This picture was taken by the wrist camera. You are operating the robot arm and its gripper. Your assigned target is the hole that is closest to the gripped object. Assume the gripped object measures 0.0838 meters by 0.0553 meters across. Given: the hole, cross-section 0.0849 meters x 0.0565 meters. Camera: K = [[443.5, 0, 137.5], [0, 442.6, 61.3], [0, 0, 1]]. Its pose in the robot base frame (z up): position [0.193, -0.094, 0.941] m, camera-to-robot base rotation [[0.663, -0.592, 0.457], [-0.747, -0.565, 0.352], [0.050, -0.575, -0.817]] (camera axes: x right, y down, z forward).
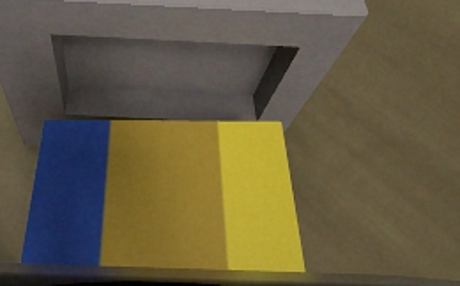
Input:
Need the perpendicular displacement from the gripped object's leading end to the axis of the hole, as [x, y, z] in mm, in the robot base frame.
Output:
[0.3, -0.3, 21.3]
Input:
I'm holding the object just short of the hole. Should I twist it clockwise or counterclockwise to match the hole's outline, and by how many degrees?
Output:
Clockwise, 5.8 degrees.
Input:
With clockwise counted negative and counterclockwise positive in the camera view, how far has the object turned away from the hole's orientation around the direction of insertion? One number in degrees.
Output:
+5.8°
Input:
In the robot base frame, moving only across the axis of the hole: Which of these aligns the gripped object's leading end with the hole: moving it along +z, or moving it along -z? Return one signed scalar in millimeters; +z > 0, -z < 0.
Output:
21.3
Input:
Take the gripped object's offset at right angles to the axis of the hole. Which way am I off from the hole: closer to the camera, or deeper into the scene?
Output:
Deeper into the scene.
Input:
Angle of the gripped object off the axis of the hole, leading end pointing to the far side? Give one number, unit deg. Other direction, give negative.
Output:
-1.5
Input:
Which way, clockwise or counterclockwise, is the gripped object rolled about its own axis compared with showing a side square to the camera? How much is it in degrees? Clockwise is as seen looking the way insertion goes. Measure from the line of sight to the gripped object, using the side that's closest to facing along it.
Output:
0.7° counterclockwise
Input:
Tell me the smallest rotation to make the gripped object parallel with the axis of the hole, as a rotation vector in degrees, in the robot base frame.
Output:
[-1, 1, 0]
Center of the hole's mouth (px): x=167, y=85
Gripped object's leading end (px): x=161, y=151
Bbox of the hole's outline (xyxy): [50, 34, 300, 123]
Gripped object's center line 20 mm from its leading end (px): x=161, y=200
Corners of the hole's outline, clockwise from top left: x=50, y=34, x=300, y=46, x=256, y=123, x=65, y=114
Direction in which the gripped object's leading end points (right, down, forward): [0.04, -0.83, 0.56]
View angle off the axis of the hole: 57.8°
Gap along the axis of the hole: 18.3 mm
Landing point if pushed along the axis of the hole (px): x=161, y=111
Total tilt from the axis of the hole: 1.5°
